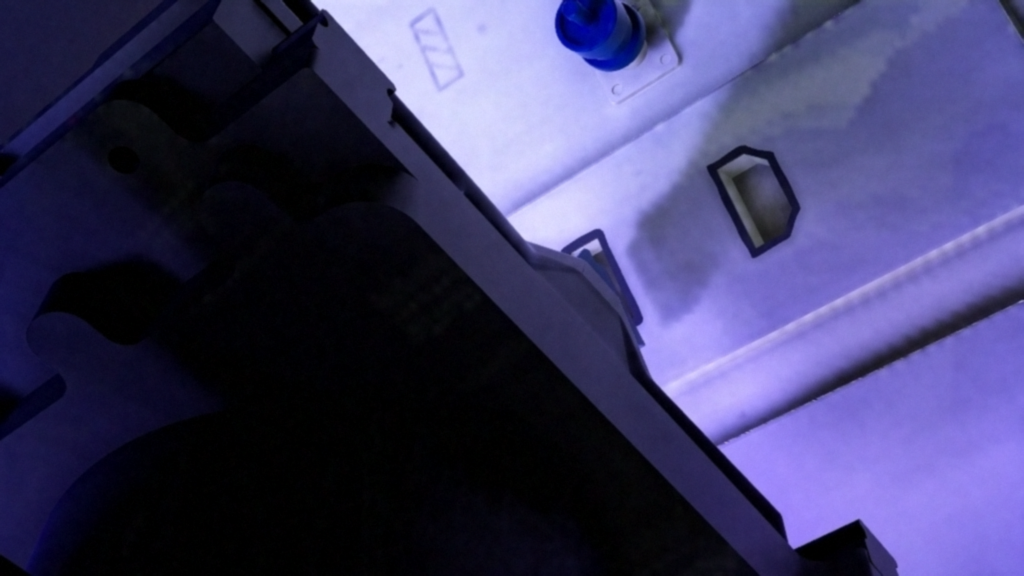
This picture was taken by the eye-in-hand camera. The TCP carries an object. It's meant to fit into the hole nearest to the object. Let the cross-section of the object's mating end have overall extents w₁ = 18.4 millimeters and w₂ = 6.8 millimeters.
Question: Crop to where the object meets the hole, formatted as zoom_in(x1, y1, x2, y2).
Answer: zoom_in(530, 230, 760, 460)
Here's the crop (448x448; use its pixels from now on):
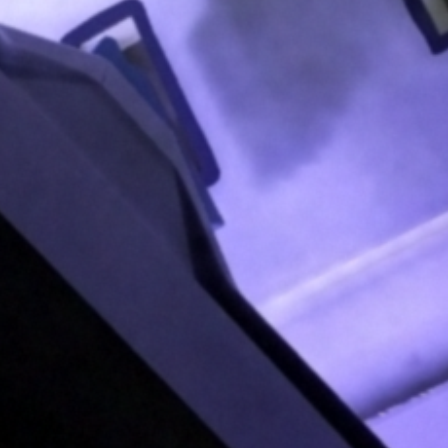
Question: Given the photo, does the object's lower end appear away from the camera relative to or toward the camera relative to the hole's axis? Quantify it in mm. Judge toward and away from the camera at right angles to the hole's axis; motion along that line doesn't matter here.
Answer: toward, 8.9 mm
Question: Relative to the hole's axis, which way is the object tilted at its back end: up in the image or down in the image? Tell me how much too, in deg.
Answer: 0°
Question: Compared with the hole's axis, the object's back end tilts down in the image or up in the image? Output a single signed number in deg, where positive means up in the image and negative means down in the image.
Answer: 0
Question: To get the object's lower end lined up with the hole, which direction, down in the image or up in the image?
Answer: up
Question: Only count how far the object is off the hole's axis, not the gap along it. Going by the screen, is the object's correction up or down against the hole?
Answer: The correction is up on the screen.
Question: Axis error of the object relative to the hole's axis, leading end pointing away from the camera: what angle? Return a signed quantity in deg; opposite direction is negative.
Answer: 1
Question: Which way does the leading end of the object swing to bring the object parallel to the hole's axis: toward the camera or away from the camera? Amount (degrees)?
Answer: toward, 1°
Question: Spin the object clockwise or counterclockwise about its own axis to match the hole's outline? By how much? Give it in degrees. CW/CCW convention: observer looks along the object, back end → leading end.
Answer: clockwise, 3°
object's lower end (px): (157, 161)
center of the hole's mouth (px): (137, 107)
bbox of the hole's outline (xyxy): [73, 12, 203, 203]
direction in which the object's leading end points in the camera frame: [0.45, 0.08, 0.89]
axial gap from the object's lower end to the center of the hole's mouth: 13.0 mm
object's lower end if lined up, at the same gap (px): (88, 96)
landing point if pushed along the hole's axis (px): (203, 169)
